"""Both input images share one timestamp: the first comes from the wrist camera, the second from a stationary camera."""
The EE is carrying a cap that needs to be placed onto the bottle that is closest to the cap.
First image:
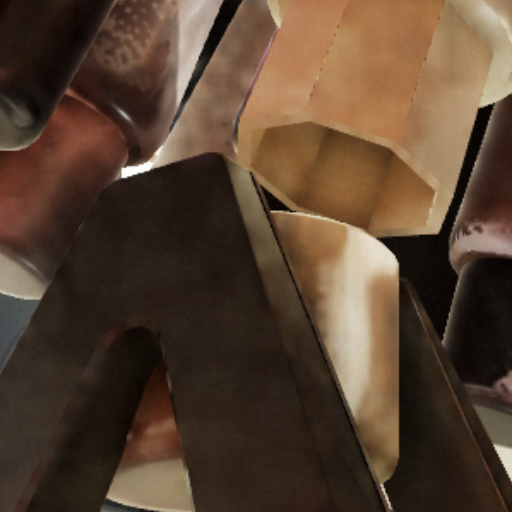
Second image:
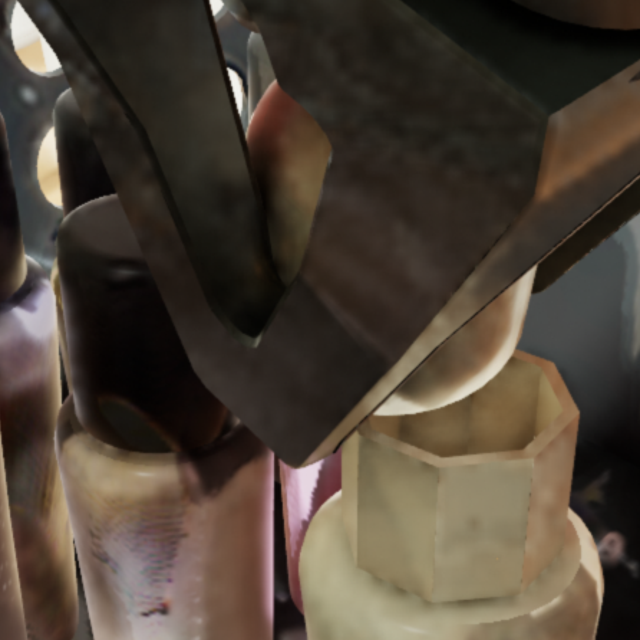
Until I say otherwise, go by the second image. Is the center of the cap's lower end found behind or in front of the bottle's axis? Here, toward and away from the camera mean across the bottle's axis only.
behind

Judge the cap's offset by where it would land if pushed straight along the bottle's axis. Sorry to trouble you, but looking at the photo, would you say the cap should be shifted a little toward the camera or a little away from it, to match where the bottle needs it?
toward

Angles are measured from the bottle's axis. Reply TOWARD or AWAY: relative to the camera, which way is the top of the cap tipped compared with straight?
TOWARD

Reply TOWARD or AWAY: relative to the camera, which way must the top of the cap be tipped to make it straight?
AWAY

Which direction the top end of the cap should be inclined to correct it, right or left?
It should be inclined to the left.
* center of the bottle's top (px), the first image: (340, 179)
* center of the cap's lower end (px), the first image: (256, 262)
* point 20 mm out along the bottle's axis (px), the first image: (267, 383)
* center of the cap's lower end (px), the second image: (380, 302)
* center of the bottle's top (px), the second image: (458, 397)
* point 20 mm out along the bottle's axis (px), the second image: (470, 206)
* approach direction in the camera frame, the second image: [0.00, 0.80, 0.60]
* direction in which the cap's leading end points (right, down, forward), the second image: [-0.06, 0.57, 0.82]
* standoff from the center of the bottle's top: 7.9 mm
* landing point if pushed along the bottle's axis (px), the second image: (378, 373)
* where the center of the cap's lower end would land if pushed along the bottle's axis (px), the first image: (284, 191)
